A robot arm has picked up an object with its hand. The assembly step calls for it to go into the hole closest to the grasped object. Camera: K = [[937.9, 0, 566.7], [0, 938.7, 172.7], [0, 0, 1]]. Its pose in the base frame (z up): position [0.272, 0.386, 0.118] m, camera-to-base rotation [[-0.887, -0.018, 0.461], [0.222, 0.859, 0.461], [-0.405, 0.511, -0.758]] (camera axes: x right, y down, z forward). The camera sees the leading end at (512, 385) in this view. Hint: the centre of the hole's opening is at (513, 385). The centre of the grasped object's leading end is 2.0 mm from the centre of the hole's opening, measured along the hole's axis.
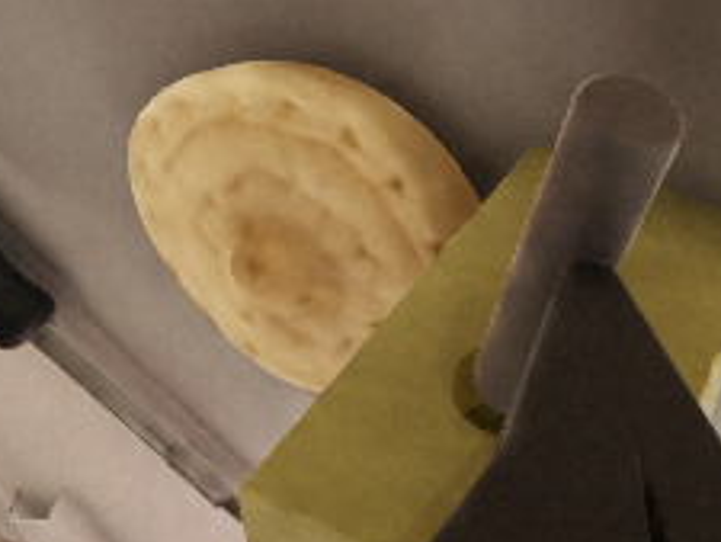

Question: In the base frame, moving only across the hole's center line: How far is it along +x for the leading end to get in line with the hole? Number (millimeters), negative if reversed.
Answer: 1

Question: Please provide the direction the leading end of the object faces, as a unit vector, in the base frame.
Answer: [0.54, 0.84, -0.05]
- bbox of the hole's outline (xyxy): [450, 339, 576, 437]
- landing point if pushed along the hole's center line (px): (511, 396)

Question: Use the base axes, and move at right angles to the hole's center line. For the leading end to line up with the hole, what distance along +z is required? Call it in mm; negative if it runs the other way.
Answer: -2

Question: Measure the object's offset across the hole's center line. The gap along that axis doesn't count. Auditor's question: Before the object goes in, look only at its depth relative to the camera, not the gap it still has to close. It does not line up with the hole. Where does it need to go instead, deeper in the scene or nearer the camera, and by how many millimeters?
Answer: Deeper in the scene, 2 mm

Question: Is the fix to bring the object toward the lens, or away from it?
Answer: Away from the lens, 2 mm.
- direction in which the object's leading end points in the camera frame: [-0.27, 0.69, 0.67]
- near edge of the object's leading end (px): (507, 423)
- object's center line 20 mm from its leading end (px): (556, 282)

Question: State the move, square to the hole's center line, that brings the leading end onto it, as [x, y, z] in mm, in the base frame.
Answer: [0.5, -0.2, -1.7]
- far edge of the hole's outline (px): (518, 339)
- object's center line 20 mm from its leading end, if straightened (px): (525, 259)
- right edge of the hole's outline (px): (576, 391)

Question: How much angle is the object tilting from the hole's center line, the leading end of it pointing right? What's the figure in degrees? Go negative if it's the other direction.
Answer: -10

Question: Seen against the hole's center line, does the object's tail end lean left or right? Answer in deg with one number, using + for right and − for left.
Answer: 10

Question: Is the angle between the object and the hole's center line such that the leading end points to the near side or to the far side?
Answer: far side

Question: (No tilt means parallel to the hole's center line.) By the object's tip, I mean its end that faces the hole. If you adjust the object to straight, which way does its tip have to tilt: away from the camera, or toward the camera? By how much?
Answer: Toward the camera, 7 degrees

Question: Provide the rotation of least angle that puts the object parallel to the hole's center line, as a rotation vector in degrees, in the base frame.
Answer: [3, -1, 12]
